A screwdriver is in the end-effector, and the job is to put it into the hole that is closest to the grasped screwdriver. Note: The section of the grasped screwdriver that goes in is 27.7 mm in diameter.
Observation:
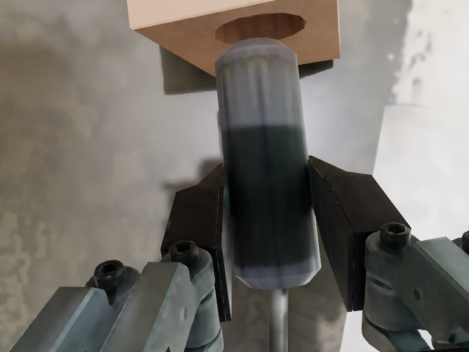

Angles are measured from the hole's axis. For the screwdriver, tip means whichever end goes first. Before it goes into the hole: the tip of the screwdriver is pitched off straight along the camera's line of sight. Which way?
Away from the lens
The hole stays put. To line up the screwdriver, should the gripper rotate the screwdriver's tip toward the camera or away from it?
Rotate the tip 7° toward the camera.
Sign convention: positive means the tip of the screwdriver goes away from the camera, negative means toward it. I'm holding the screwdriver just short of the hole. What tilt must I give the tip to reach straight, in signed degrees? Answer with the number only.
-7
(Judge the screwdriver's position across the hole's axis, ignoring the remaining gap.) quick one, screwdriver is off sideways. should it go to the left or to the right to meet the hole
to the right
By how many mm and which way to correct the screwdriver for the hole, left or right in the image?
2.4 mm right
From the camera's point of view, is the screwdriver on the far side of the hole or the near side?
The near side
